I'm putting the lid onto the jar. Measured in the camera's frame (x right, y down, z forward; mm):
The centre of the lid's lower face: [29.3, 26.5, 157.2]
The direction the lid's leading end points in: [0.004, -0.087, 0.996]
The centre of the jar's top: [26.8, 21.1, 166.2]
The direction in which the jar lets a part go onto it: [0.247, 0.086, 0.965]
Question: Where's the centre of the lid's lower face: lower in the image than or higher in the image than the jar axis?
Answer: Lower
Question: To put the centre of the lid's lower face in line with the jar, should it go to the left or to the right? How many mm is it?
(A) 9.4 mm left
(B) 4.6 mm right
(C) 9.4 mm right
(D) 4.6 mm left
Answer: D
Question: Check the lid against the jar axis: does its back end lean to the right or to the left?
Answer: Right
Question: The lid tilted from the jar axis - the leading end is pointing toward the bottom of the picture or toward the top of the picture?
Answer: Up
